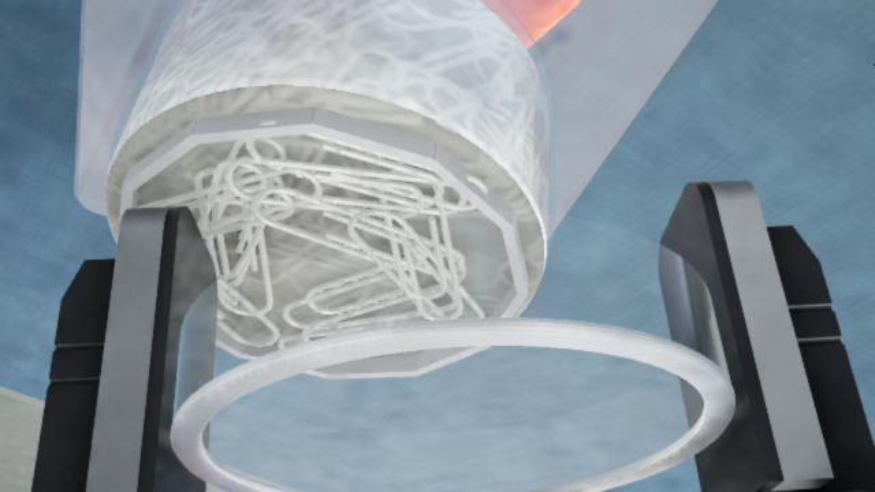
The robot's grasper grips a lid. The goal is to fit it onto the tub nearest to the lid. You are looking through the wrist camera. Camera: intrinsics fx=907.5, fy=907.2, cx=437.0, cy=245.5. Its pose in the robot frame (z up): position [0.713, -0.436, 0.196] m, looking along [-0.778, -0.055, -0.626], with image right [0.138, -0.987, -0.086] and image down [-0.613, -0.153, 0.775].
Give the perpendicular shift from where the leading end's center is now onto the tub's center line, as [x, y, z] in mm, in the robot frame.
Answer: [-7.1, 16.9, 0.0]
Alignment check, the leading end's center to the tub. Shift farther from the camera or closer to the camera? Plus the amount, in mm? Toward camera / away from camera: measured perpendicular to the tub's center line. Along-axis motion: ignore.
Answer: Farther, 7.0 mm
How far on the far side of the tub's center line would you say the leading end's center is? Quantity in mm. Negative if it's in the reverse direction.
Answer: -7.0
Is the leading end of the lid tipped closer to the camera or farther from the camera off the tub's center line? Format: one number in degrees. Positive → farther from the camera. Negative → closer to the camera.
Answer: -8
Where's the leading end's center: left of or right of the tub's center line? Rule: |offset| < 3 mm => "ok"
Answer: Right
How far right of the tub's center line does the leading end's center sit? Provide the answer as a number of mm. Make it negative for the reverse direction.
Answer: 17.0
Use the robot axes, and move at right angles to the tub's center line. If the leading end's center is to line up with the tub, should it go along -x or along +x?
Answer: -x
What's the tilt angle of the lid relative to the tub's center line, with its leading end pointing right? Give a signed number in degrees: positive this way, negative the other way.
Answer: -9
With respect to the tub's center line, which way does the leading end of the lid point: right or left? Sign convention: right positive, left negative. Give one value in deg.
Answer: -9
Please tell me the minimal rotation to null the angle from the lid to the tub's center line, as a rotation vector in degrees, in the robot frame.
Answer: [-9, 8, 0]
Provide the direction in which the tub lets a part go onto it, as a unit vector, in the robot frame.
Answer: [0.00, 0.00, -1.00]
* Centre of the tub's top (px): x=321, y=274
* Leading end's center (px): x=447, y=349
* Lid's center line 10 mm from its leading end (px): x=453, y=430
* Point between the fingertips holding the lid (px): x=440, y=241
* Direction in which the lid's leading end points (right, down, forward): [-0.06, -0.86, 0.50]
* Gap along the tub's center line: 13.2 mm
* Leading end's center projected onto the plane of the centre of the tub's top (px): x=455, y=261
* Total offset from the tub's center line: 18.4 mm
